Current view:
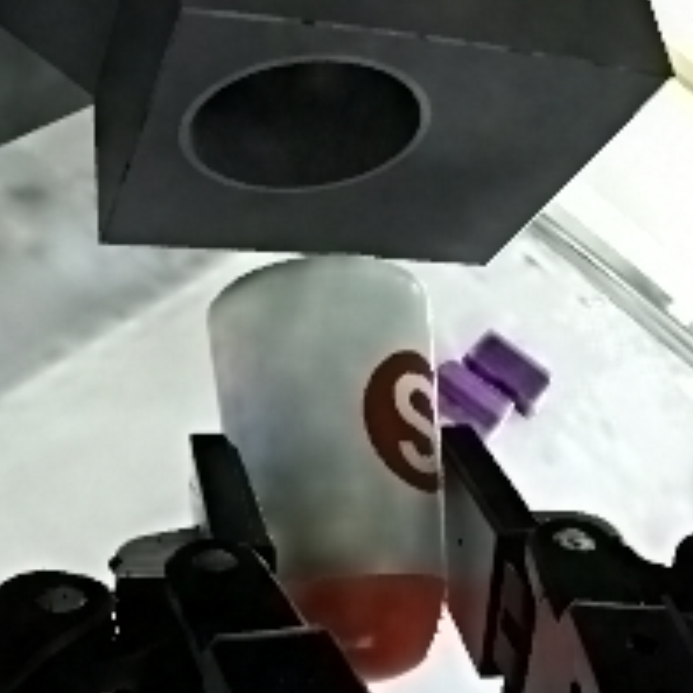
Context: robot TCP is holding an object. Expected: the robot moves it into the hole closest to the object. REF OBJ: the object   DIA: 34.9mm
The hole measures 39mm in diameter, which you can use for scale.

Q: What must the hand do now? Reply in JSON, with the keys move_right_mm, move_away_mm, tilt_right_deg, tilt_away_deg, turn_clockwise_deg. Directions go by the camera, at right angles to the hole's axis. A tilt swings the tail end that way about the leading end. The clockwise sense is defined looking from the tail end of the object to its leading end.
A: {"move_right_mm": 1.8, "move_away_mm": -0.1, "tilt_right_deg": 0, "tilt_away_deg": -1, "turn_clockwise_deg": 0}

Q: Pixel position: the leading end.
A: [315, 295]

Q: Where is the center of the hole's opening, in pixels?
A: [305, 129]

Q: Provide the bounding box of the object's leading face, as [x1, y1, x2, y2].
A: [209, 248, 420, 335]

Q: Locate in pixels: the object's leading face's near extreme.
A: [309, 249]

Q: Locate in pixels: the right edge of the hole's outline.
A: [421, 116]

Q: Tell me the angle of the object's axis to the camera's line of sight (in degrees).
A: 67

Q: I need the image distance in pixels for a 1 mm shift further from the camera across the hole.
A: 3.2

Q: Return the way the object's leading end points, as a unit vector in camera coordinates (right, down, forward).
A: [-0.04, -0.95, 0.32]

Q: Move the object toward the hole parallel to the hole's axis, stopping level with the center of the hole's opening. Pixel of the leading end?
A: [294, 131]
